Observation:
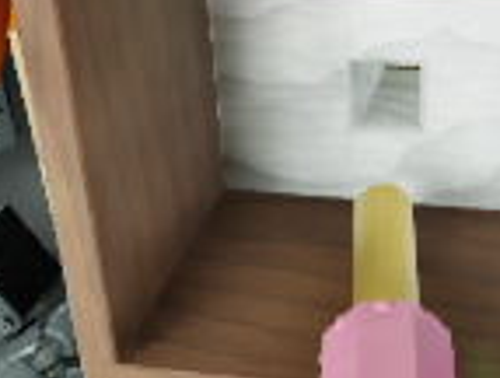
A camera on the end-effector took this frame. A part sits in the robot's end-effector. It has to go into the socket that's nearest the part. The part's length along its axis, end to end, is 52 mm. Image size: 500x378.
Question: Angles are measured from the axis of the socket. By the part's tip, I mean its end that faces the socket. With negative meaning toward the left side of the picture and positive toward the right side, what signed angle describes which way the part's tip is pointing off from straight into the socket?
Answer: -10.3°
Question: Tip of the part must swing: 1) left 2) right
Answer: 2
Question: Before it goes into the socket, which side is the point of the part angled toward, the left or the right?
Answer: It's angled toward the left.
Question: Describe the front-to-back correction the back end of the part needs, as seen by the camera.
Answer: Leaning away from the camera
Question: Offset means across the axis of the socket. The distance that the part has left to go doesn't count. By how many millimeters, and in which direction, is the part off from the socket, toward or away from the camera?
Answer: 7 mm away from the camera
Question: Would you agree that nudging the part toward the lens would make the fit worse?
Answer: No
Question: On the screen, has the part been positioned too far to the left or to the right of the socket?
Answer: It has been positioned too far to the right.
